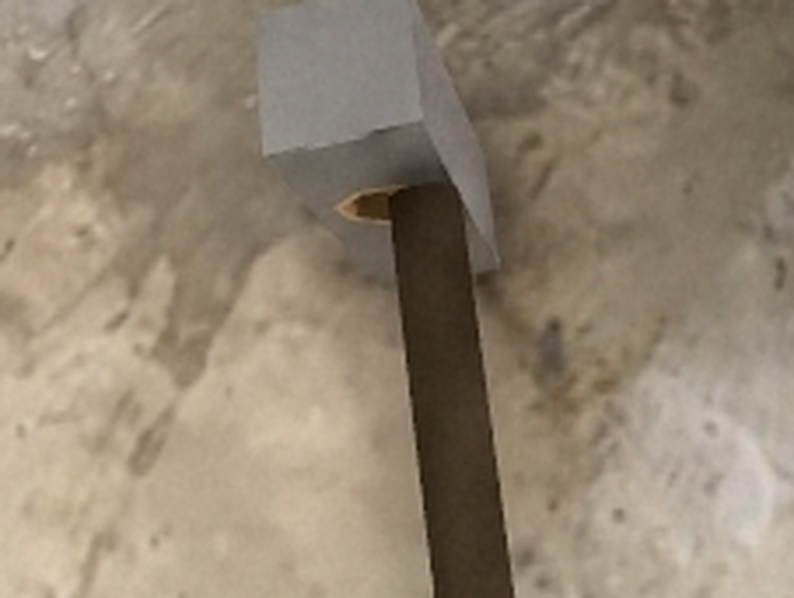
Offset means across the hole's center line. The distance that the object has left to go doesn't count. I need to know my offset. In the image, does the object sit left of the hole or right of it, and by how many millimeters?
Right of it, 5.9 mm

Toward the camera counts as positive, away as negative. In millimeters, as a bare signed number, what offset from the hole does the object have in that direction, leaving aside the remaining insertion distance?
9.3
